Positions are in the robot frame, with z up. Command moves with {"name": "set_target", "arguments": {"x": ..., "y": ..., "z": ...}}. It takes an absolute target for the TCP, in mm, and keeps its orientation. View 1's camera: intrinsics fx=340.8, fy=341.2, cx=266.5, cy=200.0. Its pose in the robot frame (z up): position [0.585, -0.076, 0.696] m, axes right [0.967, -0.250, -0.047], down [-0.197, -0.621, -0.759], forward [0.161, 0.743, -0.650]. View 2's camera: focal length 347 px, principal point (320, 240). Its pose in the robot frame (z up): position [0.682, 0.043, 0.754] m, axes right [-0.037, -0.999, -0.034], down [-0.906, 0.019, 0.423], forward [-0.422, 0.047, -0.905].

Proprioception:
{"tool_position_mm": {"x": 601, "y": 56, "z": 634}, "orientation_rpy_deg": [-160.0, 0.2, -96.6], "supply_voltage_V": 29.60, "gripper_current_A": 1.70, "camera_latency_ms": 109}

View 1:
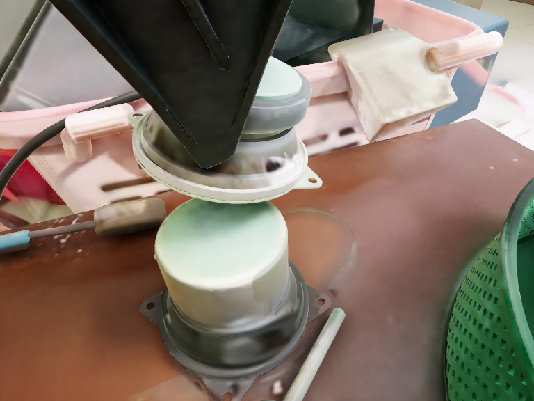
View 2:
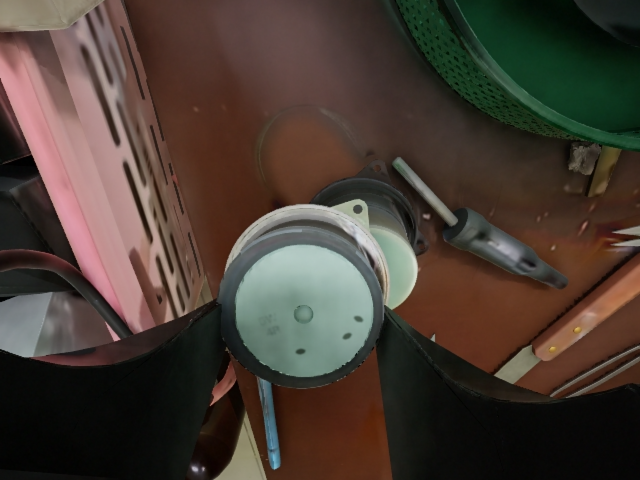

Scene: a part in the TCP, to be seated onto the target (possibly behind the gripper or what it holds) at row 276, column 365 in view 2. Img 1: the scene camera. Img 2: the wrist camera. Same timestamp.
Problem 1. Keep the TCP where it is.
{"name": "set_target", "arguments": {"x": 601, "y": 56, "z": 634}}
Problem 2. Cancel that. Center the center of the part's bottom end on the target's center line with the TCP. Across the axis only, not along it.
{"name": "set_target", "arguments": {"x": 593, "y": 27, "z": 634}}
